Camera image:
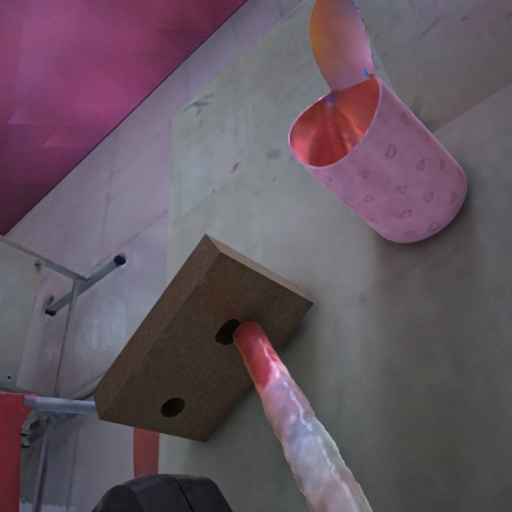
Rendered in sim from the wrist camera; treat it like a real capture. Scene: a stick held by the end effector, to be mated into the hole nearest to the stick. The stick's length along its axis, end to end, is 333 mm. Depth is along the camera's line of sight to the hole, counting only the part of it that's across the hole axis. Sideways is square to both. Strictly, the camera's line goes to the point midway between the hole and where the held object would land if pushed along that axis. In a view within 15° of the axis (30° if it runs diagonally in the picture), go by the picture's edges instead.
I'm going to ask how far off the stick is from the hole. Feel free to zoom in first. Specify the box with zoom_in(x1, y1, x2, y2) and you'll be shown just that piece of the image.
zoom_in(200, 270, 350, 420)
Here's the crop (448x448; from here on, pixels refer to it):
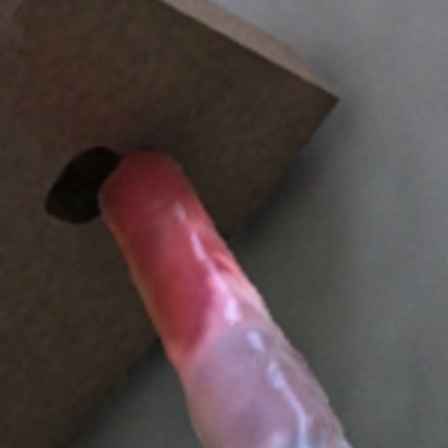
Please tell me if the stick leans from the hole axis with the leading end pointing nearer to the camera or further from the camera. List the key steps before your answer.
Leading end at (140, 185)
50 mm back along its center line: (208, 315)
If it were straight, that would be at (247, 336)
The difference has a component of 34.8 px nearer to the camera
At about 3.35 px/mm, that's 34.8 / 3.35 = 10.4 mm
Its tail end leans asin(10.4 / 50) = 12° that way, so its leading end points further from the camera
So: Further
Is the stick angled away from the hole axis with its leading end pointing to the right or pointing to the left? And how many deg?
Right, 4 deg
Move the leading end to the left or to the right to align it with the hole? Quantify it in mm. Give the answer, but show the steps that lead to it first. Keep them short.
Leading end at (140, 185), hole at (87, 186)
Gap along the axis ≈ 3.6 mm
Pushed straight in, it lands at (133, 176)
Its miss has a component of 43.2 px to the right
Scale that way ≈ 4.58 px/mm
Offset = 43.2 / 4.58 = 9.4 mm
So: Left, 9.4 mm
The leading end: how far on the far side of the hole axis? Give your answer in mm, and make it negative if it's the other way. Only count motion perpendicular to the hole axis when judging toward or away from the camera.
5.6
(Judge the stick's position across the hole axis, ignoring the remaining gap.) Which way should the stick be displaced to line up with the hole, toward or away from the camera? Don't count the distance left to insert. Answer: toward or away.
toward
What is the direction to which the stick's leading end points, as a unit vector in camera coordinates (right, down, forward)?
[-0.27, -0.35, 0.90]
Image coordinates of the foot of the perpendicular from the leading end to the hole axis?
(94, 196)
